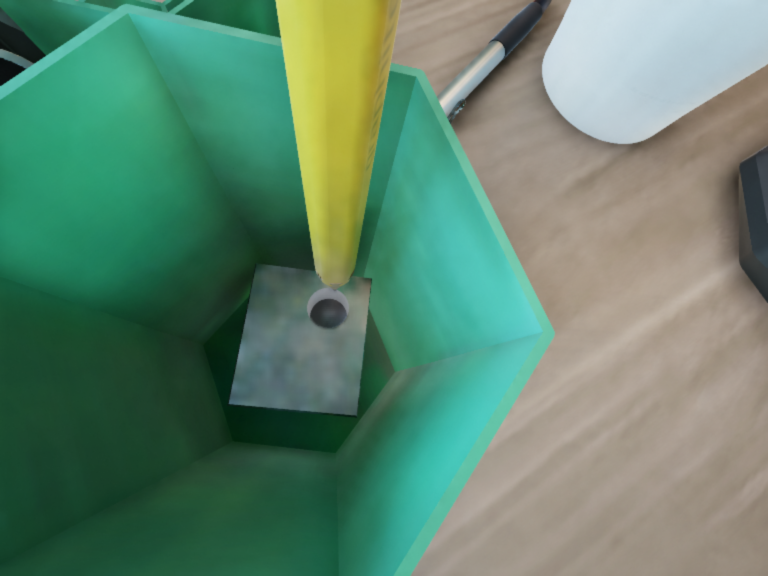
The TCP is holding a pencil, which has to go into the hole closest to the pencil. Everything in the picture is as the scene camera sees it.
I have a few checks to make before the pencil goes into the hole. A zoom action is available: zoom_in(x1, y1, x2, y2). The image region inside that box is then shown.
zoom_in(260, 210, 390, 340)
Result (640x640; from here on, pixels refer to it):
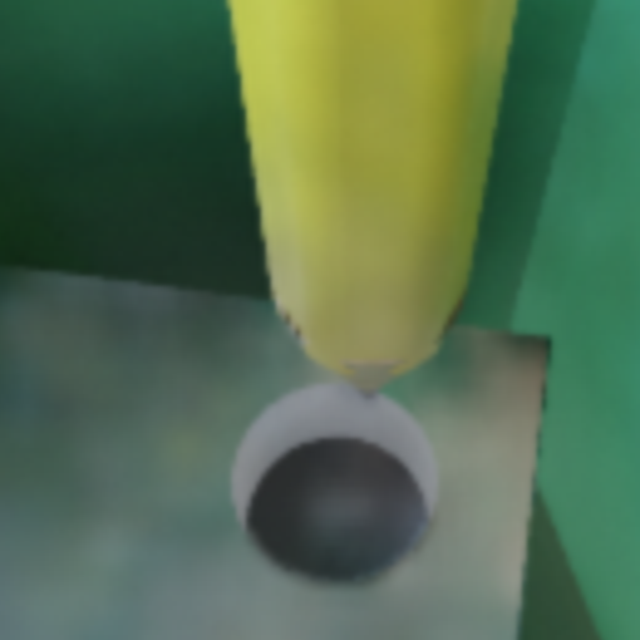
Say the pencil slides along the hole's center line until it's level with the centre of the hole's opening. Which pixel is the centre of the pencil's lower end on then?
(368, 404)
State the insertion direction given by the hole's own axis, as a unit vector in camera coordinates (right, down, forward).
[-0.14, 0.25, 0.96]
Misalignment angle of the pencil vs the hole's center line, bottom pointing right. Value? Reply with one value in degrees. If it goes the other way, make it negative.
0
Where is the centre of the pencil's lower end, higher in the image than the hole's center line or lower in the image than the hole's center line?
Higher
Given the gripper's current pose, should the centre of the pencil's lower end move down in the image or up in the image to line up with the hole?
Down
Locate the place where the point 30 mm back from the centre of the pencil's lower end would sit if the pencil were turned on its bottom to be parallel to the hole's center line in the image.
(376, 156)
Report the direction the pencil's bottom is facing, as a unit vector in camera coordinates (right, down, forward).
[-0.13, 0.27, 0.95]
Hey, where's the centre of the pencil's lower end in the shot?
(368, 393)
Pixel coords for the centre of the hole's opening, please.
(335, 481)
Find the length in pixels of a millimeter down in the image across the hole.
20.6
